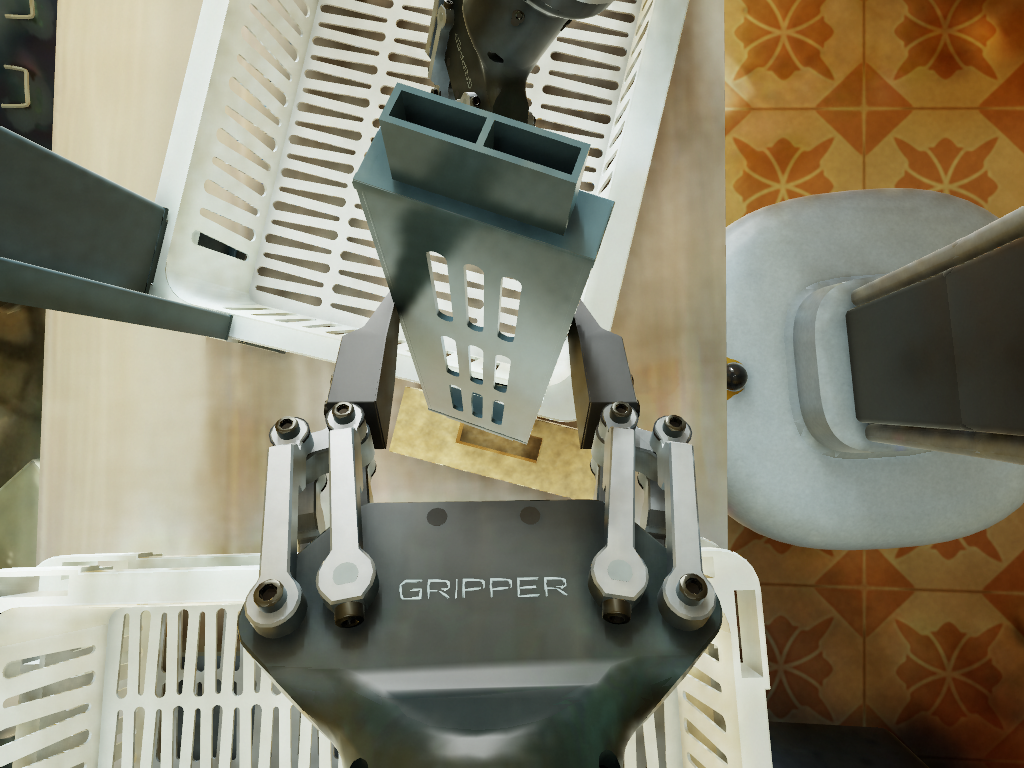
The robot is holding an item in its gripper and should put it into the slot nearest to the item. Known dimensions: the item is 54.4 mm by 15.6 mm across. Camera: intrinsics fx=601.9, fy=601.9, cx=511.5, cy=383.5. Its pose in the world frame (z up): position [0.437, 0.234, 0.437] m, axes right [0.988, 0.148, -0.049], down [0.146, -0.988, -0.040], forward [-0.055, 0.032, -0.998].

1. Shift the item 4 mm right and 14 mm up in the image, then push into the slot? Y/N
No. That move goes the wrong way. Swing the item's rear end 5.6 degrees left and 14.6 degrees down in the image, pivoting on its leading end. Roll it 5.0 degrees counterclockwise, as seen from its rear end. Shift the item 4 mm right and 14 mm down in the image. Then guide it straight in.
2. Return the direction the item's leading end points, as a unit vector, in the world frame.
[-0.06, -0.26, -0.96]
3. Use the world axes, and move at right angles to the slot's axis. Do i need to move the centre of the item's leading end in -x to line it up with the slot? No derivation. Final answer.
no
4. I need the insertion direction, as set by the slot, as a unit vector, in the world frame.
[0.00, 0.00, -1.00]
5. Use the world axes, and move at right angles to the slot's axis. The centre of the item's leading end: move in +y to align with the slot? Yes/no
no
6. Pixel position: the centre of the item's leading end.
(482, 421)
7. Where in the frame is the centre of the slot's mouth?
(498, 440)
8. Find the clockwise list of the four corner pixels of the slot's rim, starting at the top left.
(461, 417), (542, 438), (536, 463), (455, 442)
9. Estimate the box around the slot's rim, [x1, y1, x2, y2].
[455, 417, 542, 463]
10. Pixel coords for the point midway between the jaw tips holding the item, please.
(483, 285)
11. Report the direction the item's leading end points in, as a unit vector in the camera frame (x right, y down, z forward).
[-0.05, 0.29, 0.96]
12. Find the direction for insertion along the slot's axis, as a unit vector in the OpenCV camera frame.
[0.05, 0.04, 1.00]
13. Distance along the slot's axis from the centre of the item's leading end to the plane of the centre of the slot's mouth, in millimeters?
Hard to tell from nearly end-on: about 49 to 90 mm. A side view would help.
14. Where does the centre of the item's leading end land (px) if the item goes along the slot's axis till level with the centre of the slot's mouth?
(492, 419)
